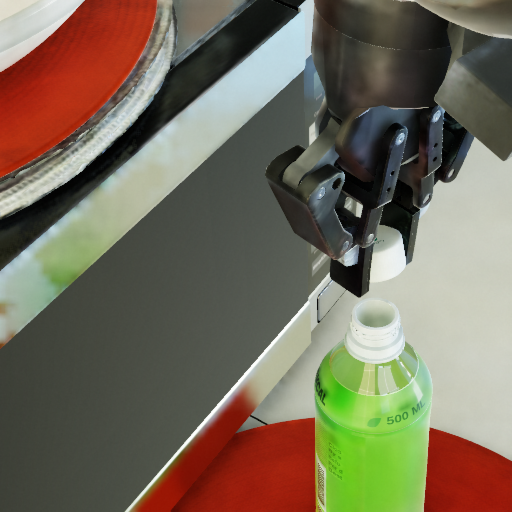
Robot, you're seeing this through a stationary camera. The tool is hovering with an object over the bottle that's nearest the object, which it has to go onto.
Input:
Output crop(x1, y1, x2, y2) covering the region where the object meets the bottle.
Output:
crop(290, 230, 440, 380)
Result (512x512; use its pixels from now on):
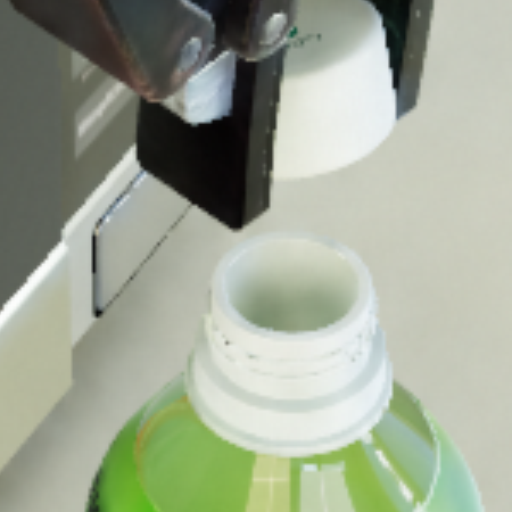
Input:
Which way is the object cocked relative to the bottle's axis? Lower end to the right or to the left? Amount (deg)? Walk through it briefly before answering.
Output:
Lower end at (296, 129)
10 mm back along its center line: (287, 72)
If it were straight, that would be at (298, 79)
The difference has a component of 11.1 px to the left
At about 6.78 px/mm, that's 11.1 / 6.78 = 1.6 mm
Its top leans asin(1.6 / 10) = 9° that way, so its lower end points to the right
=> 9 degrees right
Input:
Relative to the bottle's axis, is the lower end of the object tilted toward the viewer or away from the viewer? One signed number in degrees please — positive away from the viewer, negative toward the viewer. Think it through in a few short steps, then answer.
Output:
If it were straight, the object would be seen about 48° from end-on
It's seen about 59° from end-on
Its top leans 59 - 48 = 11° away from the viewer, so its lower end points toward the viewer
=> -11
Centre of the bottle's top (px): (291, 284)
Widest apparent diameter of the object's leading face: 202 px
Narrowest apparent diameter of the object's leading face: 103 px
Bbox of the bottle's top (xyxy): [210, 229, 371, 342]
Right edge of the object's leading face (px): (397, 118)
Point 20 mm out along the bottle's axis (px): (294, 190)
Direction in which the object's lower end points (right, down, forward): [0.19, 0.85, 0.49]
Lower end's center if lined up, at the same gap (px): (296, 128)
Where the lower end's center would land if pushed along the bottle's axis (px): (292, 286)
